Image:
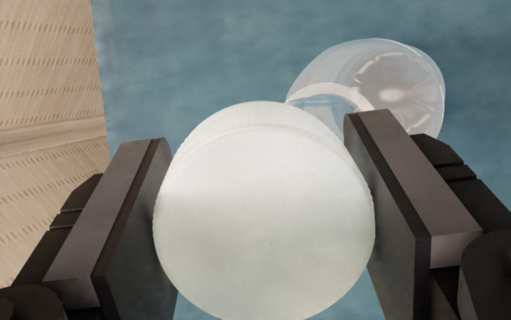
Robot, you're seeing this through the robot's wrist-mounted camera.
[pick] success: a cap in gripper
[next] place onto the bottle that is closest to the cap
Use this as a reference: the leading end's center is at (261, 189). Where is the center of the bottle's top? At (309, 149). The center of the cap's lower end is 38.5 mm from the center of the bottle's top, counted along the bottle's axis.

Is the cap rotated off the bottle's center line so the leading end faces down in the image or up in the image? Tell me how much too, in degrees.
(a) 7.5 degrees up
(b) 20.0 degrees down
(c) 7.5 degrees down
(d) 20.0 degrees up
a

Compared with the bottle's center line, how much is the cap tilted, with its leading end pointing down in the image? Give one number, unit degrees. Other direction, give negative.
-7.5

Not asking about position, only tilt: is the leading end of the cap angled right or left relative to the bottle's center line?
Left

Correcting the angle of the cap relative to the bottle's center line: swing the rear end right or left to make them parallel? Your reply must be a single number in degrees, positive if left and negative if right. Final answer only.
21.7
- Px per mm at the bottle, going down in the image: 4.0
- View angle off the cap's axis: 22.6 degrees
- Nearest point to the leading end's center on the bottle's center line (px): (250, 187)
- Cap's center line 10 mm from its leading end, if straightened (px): (238, 205)
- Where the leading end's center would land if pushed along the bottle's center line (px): (317, 150)
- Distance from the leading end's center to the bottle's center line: 2.0 mm
